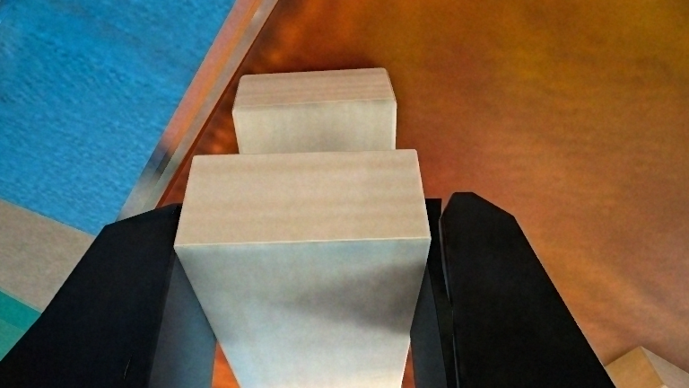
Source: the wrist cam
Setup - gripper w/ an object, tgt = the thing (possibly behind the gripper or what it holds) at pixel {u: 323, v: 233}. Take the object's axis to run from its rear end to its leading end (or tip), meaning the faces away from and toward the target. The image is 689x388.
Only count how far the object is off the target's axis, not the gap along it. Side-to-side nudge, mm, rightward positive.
1.5 mm

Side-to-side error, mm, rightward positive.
-1.5 mm

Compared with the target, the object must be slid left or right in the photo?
Right

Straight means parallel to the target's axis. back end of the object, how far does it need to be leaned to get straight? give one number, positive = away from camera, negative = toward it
-13°

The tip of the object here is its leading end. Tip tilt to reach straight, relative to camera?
13° away from the camera.

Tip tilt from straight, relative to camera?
13° toward the camera.

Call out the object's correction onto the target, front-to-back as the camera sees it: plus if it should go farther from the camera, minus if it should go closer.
+7.6 mm
